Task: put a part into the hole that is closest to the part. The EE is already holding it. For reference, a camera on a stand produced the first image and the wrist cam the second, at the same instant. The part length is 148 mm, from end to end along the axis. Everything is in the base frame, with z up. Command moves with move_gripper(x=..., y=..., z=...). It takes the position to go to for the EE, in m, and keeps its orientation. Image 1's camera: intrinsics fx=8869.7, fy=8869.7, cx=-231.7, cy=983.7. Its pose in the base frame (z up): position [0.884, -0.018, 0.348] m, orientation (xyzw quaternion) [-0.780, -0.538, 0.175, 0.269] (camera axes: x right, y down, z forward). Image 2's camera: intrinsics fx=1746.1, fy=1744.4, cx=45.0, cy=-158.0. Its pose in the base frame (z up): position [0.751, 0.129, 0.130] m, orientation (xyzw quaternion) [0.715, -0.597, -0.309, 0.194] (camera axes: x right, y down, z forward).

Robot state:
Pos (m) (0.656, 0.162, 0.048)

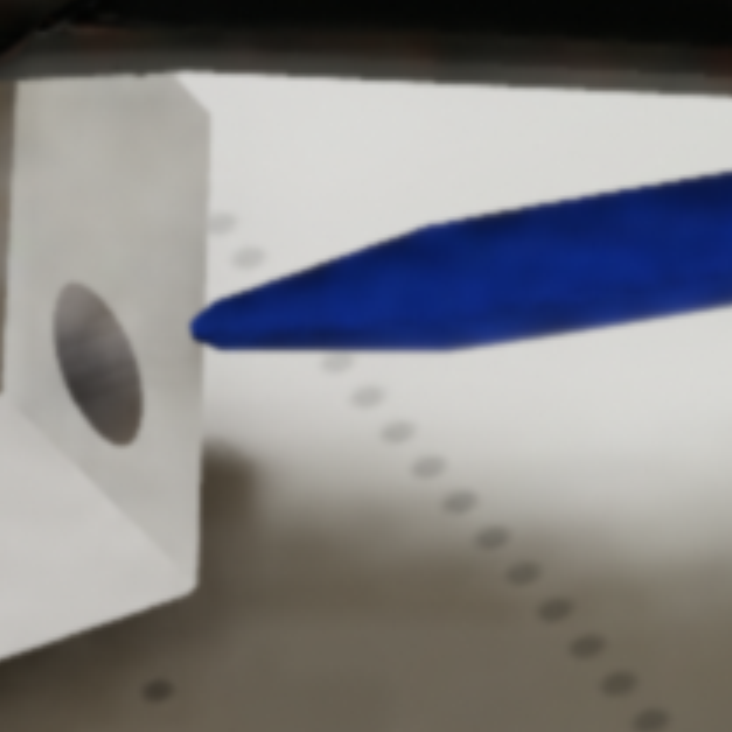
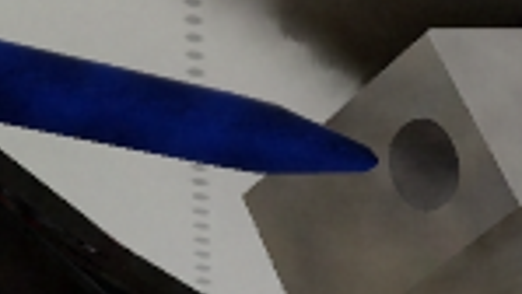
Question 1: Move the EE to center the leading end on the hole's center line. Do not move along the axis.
move_gripper(x=0.657, y=0.161, z=0.049)
